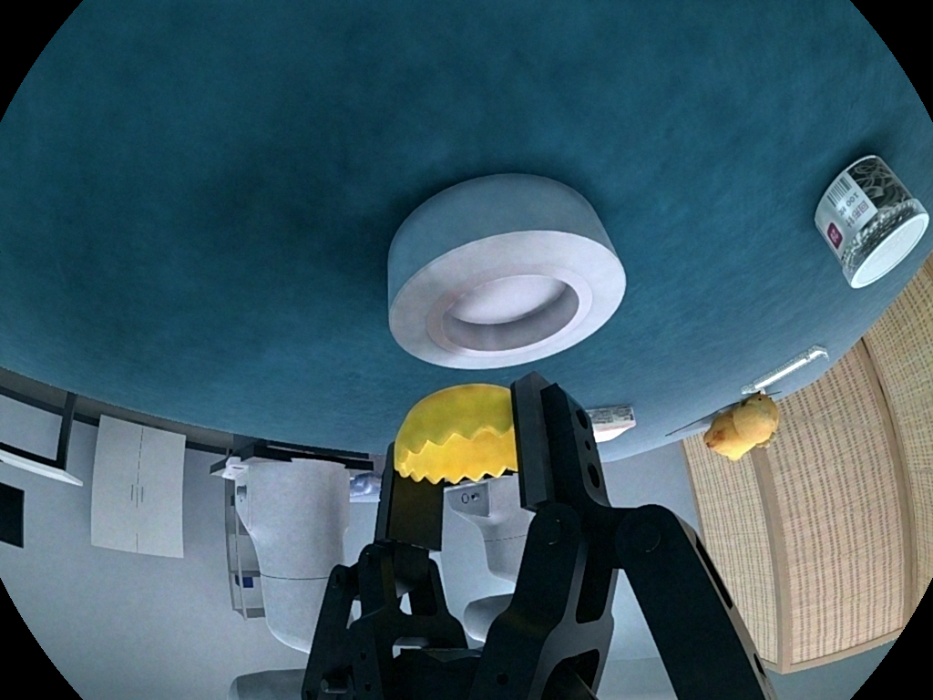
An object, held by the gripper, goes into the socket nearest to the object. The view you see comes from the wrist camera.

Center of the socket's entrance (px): (511, 319)
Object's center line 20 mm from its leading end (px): (473, 462)
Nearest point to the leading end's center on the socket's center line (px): (526, 384)
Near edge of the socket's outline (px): (509, 276)
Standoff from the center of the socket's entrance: 23.5 mm
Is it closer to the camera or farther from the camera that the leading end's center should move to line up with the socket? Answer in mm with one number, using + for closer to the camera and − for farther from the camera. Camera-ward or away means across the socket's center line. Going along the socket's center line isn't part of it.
+8.0
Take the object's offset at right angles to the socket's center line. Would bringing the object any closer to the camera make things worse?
No
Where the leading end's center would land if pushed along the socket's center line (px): (455, 340)
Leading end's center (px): (464, 404)
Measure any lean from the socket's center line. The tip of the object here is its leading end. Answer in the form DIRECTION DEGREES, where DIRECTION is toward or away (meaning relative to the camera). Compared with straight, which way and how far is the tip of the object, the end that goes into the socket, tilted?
away 7.9
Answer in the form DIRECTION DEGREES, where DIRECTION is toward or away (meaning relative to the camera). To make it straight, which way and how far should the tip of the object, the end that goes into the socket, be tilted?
toward 7.9
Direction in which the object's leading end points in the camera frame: [-0.14, -0.81, 0.56]
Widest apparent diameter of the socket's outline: 140 px
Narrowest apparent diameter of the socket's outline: 72 px
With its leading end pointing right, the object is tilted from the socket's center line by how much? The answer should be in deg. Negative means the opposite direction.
-1.3
